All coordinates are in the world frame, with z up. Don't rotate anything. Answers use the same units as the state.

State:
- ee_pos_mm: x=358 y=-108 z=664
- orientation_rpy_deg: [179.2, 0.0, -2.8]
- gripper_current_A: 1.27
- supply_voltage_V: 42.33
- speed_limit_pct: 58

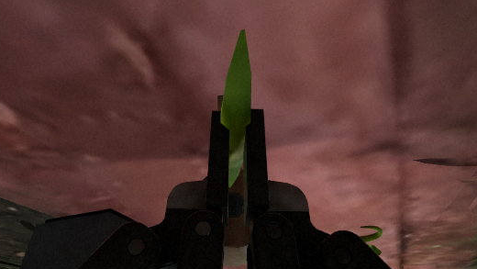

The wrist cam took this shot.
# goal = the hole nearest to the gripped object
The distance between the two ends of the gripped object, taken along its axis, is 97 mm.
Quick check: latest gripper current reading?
1.27 A

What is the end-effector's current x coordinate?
358 mm
